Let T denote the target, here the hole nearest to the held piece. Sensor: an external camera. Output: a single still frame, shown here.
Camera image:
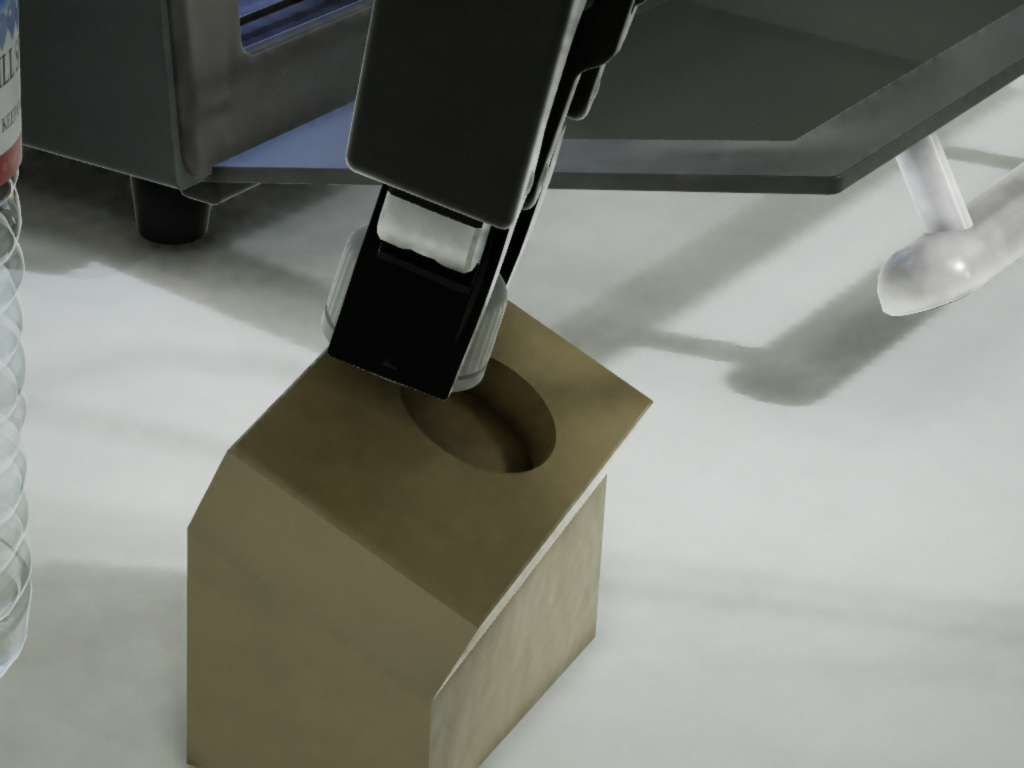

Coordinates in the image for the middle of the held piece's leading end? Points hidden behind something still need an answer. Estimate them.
[402, 346]

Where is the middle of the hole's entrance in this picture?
[478, 408]

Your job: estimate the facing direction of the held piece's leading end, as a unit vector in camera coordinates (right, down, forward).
[-0.31, 0.83, 0.46]

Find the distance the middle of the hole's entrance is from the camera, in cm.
50.3 cm

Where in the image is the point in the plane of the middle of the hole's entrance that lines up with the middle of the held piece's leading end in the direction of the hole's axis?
[384, 379]

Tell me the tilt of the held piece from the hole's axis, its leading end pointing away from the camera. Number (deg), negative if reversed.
-13

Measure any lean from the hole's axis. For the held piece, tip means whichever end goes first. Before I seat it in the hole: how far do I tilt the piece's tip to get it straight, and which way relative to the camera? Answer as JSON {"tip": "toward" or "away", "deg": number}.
{"tip": "away", "deg": 13}

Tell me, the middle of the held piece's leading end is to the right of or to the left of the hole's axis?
Left

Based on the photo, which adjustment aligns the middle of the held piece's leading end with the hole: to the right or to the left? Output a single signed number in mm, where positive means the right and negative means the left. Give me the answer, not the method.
16.6

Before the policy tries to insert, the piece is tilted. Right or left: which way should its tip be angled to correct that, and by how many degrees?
Left, 9 degrees

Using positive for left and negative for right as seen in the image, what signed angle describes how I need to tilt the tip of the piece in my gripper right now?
9°
